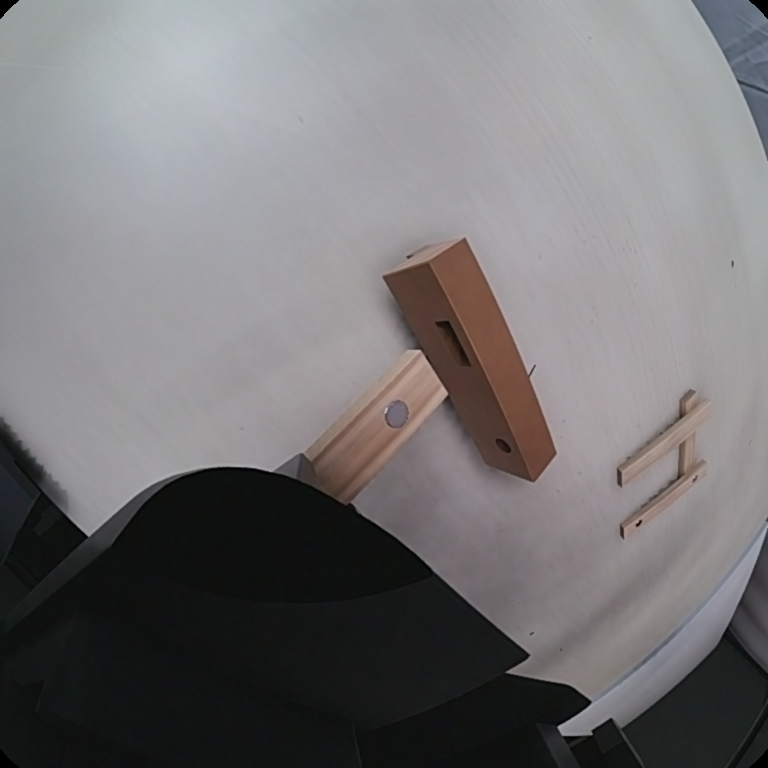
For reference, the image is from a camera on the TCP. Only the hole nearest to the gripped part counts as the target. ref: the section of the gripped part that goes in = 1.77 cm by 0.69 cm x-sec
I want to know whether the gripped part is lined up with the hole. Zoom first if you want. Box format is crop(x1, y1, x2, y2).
crop(180, 200, 540, 560)
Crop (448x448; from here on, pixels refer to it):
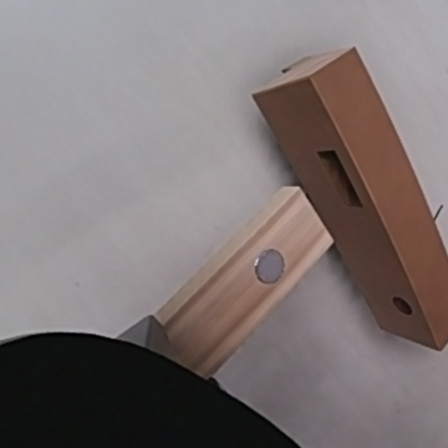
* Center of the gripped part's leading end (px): (309, 214)
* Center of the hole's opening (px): (340, 179)
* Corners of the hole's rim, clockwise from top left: (316, 151), (334, 150), (363, 207), (345, 205)
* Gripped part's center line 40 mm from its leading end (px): (196, 333)
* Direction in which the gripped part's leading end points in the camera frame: [0.66, -0.66, 0.36]
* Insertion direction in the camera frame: [0.73, -0.60, 0.33]
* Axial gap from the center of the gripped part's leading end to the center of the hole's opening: 19 mm
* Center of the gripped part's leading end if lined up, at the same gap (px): (293, 219)
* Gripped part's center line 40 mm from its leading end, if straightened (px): (183, 321)

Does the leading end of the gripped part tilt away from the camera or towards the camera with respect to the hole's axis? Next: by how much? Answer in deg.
Away, 2 deg

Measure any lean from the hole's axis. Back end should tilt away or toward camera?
away

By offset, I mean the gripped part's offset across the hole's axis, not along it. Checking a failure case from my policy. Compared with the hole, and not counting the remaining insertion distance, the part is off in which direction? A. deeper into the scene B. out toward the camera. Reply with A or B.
B

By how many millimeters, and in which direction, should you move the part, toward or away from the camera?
10 mm away from the camera

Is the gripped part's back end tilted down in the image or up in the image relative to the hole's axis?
Down

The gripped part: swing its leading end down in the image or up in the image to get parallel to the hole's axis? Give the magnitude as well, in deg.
Down, 5 deg

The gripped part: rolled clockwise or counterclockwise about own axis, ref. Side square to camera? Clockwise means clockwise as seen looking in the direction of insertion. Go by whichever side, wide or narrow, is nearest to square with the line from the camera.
Clockwise
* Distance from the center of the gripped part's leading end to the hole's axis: 10 mm
